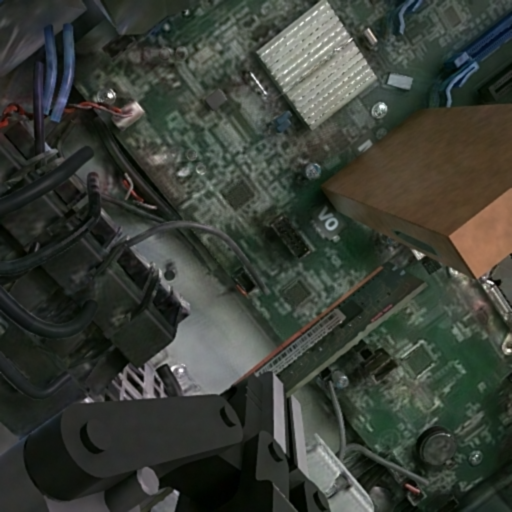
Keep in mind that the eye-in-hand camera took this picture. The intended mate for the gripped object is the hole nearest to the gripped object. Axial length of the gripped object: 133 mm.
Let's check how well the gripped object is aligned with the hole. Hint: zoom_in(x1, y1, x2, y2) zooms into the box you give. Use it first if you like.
zoom_in(262, 190, 512, 440)
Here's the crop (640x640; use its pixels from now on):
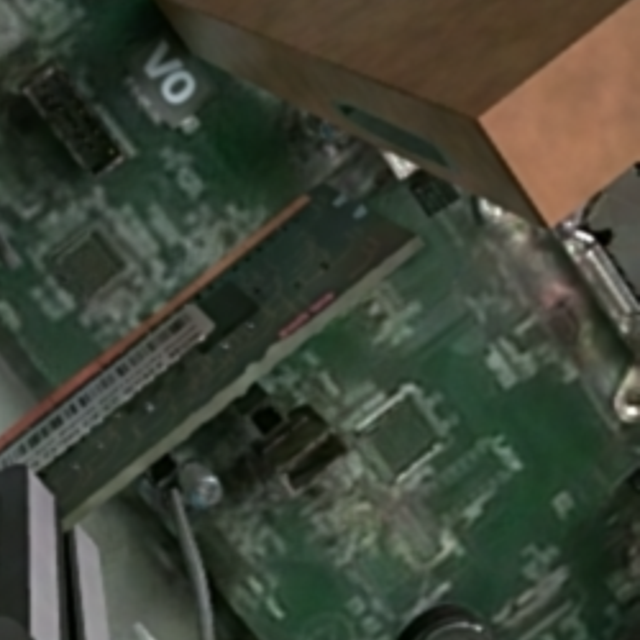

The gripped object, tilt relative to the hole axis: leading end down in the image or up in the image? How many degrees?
1 degree up

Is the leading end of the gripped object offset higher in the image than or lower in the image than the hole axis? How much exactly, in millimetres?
6.3 mm lower

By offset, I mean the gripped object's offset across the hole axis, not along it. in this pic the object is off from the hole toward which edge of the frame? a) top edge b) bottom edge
b

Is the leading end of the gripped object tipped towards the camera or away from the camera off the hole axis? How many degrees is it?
0 degrees

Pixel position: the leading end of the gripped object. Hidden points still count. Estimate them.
(369, 210)

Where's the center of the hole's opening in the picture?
(388, 132)

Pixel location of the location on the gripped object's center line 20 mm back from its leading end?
(247, 308)

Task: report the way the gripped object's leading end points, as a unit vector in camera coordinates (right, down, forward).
[0.78, -0.63, -0.01]

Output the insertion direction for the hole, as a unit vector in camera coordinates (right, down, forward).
[0.79, -0.62, -0.02]

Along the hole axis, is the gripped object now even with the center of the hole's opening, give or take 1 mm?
no

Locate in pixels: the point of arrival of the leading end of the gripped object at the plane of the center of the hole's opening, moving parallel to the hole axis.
(422, 168)
